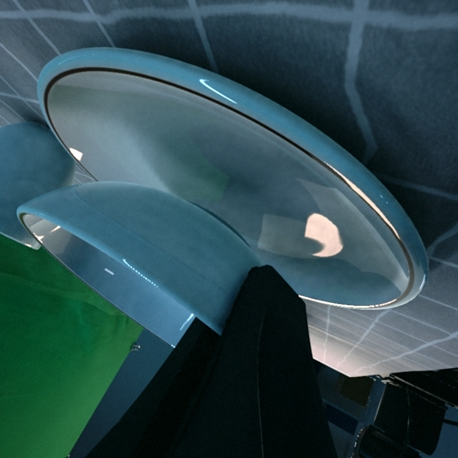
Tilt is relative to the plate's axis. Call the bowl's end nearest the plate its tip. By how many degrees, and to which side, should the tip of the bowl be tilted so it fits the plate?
7° to the left

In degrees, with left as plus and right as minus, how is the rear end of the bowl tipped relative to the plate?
+7°

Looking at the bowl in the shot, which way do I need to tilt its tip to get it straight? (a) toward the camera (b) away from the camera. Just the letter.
a
